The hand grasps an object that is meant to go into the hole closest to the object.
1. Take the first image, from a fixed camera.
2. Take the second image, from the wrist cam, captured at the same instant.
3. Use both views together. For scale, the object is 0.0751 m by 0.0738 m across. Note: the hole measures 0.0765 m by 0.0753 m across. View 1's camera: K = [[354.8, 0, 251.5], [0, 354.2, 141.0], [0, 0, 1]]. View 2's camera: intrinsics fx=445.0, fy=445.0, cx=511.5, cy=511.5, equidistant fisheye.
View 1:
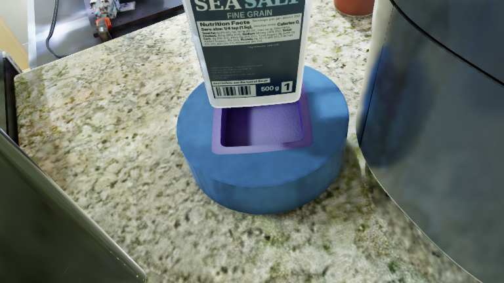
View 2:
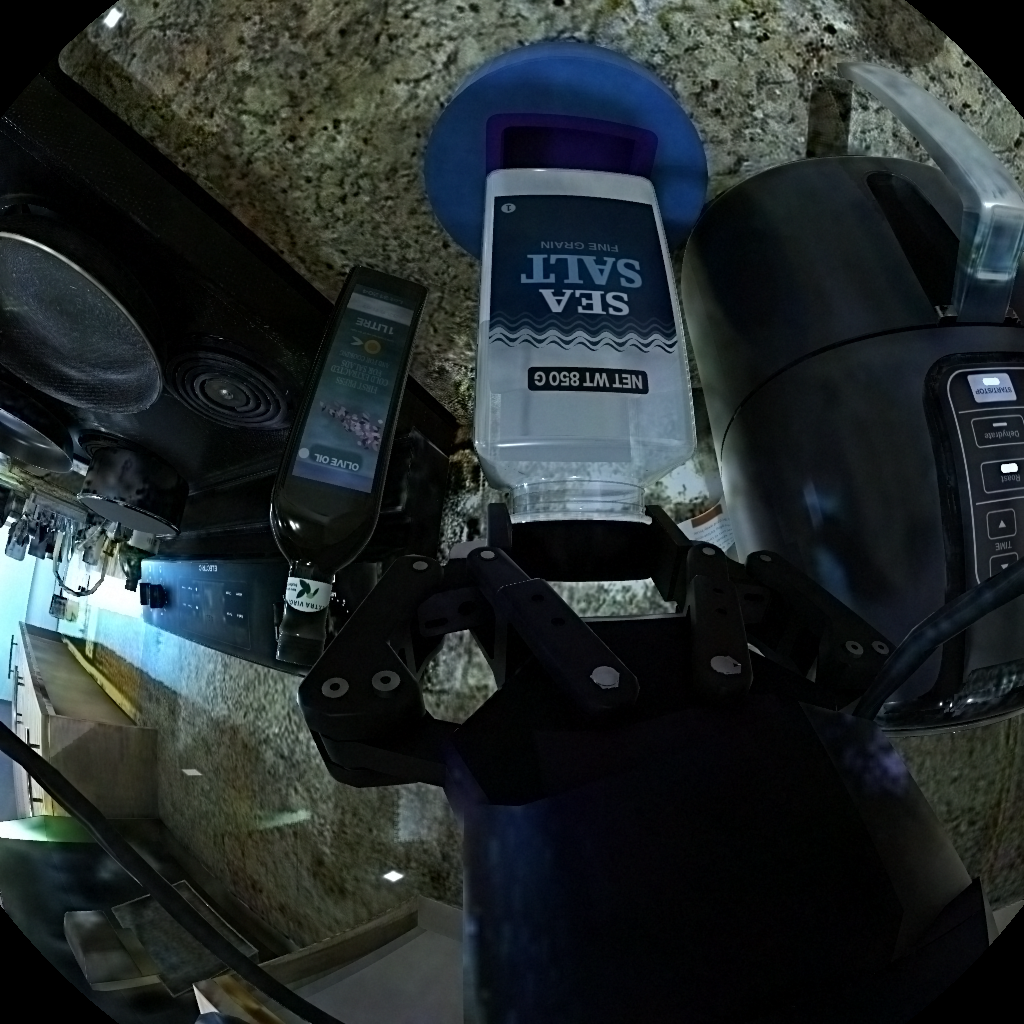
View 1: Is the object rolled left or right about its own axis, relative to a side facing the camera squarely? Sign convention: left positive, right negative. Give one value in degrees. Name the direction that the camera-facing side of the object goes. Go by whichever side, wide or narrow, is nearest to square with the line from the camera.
0

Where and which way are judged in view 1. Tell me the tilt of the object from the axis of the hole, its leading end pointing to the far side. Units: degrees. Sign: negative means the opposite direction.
13

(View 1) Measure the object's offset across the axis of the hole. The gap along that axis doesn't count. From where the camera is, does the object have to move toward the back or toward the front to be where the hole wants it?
front

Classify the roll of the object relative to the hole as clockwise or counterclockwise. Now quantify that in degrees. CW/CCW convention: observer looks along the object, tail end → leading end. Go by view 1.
2° counterclockwise

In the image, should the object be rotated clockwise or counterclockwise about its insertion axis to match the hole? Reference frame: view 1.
clockwise

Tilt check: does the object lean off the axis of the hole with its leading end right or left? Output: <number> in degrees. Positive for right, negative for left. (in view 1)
-3
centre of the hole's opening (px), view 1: (260, 113)
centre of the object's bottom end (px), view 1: (252, 71)
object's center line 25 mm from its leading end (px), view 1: (251, 51)
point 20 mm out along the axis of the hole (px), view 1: (258, 98)
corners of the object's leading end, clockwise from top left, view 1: (211, 43), (289, 36), (299, 103), (211, 110)
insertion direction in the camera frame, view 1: [0.12, 0.63, 0.77]
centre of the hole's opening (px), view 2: (566, 186)
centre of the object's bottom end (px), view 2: (564, 220)
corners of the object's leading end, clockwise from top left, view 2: (486, 166), (652, 174), (622, 267), (495, 263)
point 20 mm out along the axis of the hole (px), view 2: (566, 203)
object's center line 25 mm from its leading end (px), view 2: (567, 257)
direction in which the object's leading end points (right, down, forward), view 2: [0.01, -0.99, 0.12]
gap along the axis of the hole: 46.6 mm
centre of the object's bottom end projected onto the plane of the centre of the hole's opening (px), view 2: (564, 179)
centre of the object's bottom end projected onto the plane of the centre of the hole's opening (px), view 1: (258, 109)

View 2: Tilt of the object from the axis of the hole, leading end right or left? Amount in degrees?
2° left

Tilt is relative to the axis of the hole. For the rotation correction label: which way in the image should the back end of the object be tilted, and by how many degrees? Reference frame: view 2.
Left, 2°

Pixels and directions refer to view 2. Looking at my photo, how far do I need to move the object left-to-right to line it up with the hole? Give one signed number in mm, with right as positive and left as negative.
+1.1 mm

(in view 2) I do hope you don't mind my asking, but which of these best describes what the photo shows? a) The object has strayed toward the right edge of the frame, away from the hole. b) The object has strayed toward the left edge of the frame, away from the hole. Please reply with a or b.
b

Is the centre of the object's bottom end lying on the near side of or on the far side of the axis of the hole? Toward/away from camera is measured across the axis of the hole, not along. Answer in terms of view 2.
near side

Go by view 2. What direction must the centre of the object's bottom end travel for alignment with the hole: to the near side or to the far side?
far side
